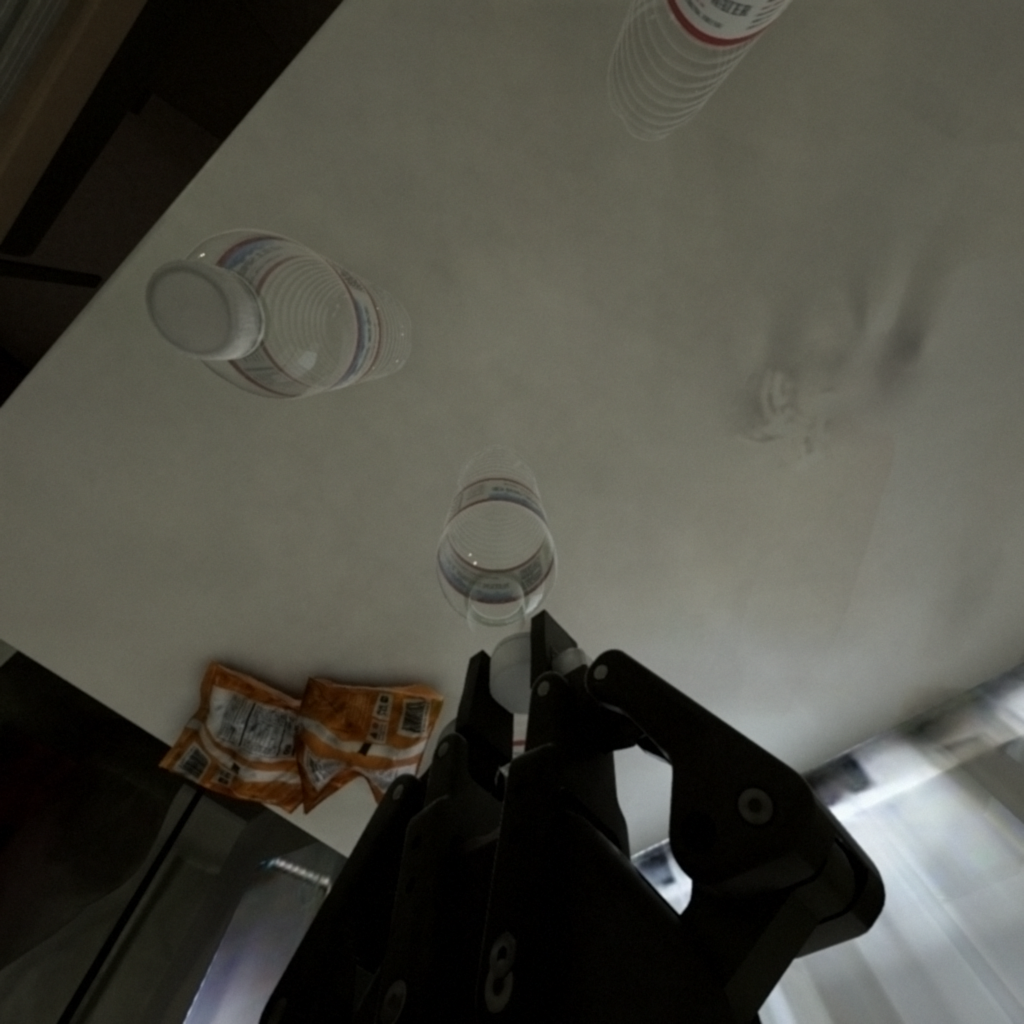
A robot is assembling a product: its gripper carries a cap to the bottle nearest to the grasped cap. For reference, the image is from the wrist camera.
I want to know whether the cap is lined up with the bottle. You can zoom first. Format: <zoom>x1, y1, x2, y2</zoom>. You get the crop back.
<zoom>450, 540, 620, 710</zoom>
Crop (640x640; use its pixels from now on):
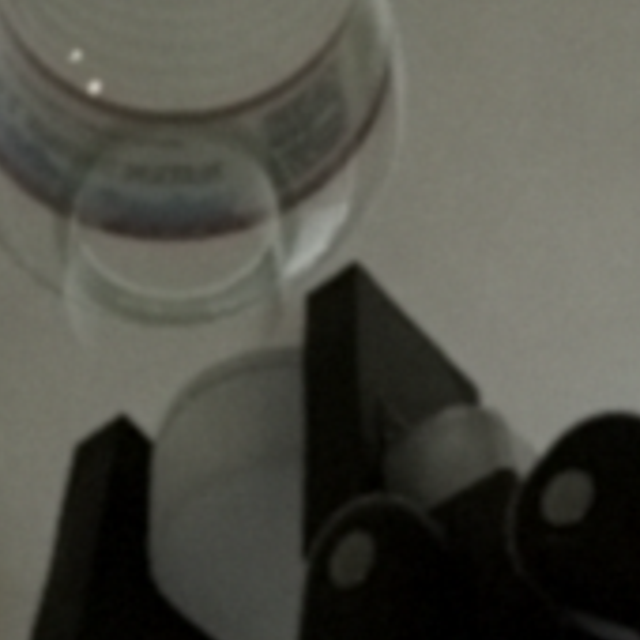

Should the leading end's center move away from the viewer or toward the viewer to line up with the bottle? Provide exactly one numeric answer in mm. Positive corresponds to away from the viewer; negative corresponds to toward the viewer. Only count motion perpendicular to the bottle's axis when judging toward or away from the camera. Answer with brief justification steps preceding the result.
Leading end at (285, 453), bottle at (175, 224)
Gap along the axis ≈ 25.6 mm
Pushed straight on, it lands at (272, 306)
Its miss has a component of 86.1 px away from the viewer
Scale that way ≈ 7.03 px/mm
Offset = 86.1 / 7.03 = 12.2 mm
Answer: -12.2

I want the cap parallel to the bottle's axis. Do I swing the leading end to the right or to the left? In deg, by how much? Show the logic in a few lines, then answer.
Leading end at (285, 453)
10 mm back along its center line: (287, 524)
If it were straight, that would be at (291, 522)
The difference has a component of 4.1 px to the left
At about 9.96 px/mm, that's 4.1 / 9.96 = 0.4 mm
Its rear end leans asin(0.4 / 10) = 2° that way, so its leading end points to the right
Answer: 2° left
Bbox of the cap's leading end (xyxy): [154, 346, 417, 553]
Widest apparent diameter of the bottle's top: 249 px
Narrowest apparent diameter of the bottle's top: 213 px
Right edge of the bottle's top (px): (301, 218)
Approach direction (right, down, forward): [-0.03, -0.36, 0.93]
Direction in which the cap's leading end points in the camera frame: [0.01, -0.39, 0.92]
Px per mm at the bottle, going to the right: 8.4
